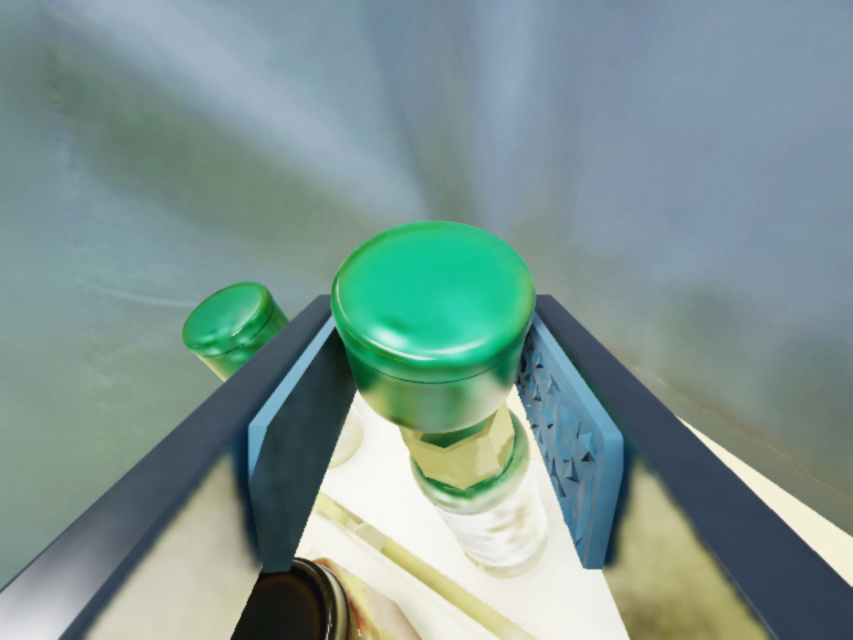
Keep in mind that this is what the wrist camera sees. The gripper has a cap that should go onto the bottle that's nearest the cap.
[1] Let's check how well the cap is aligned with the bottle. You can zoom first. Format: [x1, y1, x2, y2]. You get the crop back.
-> [310, 220, 640, 550]
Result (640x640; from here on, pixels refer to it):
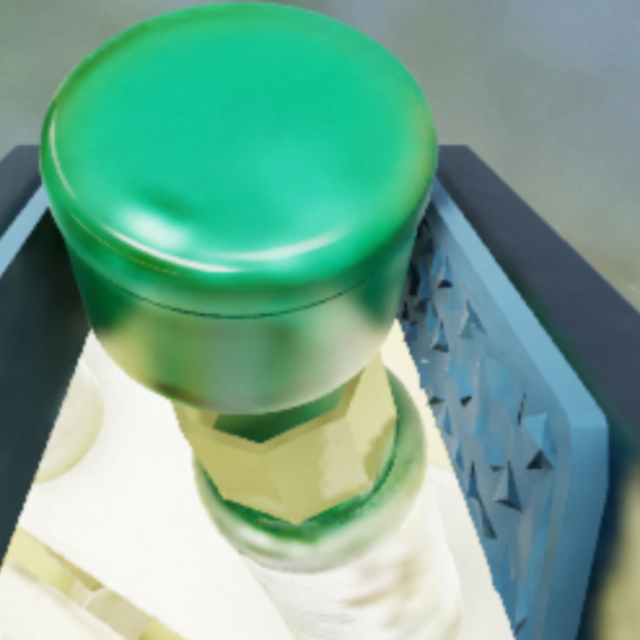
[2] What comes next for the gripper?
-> Swing the cap's rear end 12 deg to the left and 9 deg further from the camera, pivoting on its lower end. Shift the cap 1.5 mm to the left and 4.0 mm further from the camera. Then slide it straight on.
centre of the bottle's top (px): [262, 350]
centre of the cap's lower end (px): [241, 268]
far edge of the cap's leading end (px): [197, 159]
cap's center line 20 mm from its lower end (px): [237, 139]
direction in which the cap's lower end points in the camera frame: [0.03, 0.65, 0.76]
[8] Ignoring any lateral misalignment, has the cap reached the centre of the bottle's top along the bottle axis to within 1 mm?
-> no
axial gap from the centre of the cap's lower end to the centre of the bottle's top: 20.3 mm
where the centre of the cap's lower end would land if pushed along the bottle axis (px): [283, 369]
